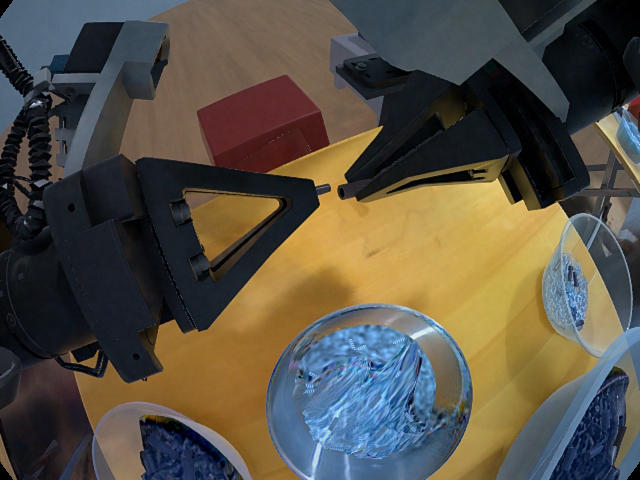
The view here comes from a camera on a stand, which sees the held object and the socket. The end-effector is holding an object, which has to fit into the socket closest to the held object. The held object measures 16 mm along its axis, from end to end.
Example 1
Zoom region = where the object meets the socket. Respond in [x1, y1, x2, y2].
[290, 120, 390, 220]
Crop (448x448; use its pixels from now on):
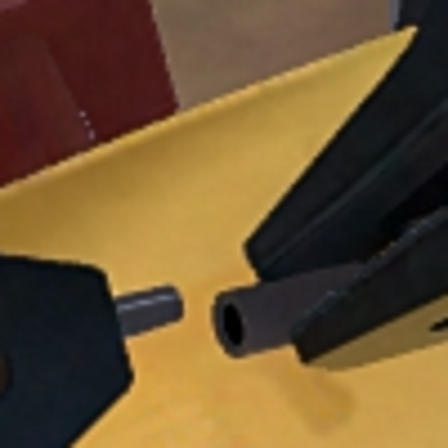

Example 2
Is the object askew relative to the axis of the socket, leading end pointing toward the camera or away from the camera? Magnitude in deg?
Unclear from this view: probably between 22° toward and 7° away. I'd look again from closer, or from another side.

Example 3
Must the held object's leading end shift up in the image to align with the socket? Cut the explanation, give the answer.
no

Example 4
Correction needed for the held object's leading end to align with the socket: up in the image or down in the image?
down

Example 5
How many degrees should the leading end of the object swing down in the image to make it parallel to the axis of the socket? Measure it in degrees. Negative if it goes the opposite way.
3
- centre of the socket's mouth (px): (230, 325)
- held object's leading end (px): (174, 302)
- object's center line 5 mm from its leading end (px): (137, 313)
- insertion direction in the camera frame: [0.89, -0.28, 0.36]
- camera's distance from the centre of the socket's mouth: 14.4 cm
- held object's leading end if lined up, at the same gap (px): (183, 337)
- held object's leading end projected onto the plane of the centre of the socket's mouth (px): (222, 291)
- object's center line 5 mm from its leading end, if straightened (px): (136, 311)
